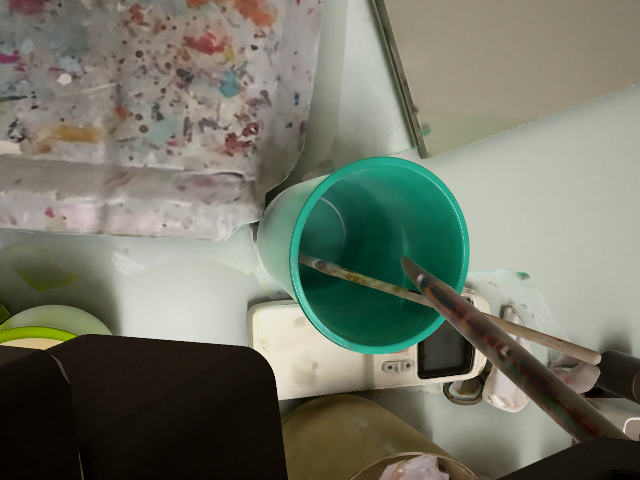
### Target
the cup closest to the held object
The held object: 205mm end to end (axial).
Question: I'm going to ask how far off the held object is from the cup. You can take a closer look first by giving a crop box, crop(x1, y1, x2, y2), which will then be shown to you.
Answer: crop(180, 80, 510, 410)
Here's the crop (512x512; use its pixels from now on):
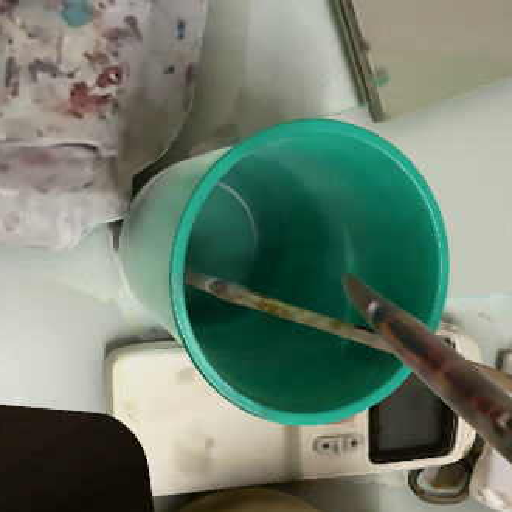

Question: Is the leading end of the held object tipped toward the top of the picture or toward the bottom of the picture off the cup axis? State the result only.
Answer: up

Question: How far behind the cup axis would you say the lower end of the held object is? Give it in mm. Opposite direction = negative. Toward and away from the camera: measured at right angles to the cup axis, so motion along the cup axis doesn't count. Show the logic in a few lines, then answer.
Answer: Leading end at (344, 281), cup at (315, 274)
Gap along the axis ≈ 17.8 mm
Pushed straight in, it lands at (320, 275)
Its miss has a component of 5.2 px away from the viewer
Scale that way ≈ 3.25 px/mm
Offset = 5.2 / 3.25 = 1.6 mm
Answer: 1.6

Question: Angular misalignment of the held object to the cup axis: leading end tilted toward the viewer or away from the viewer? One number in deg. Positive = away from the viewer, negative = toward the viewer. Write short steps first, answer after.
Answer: Leading end at (344, 281)
50 mm back along its center line: (392, 324)
If it were straight, that would be at (435, 305)
The difference has a component of 33.5 px toward the viewer
At about 4.06 px/mm, that's 33.5 / 4.06 = 8.3 mm
Its back end leans asin(8.3 / 50) = 10° that way, so its leading end points away from the viewer
Answer: 10
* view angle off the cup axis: 22 deg
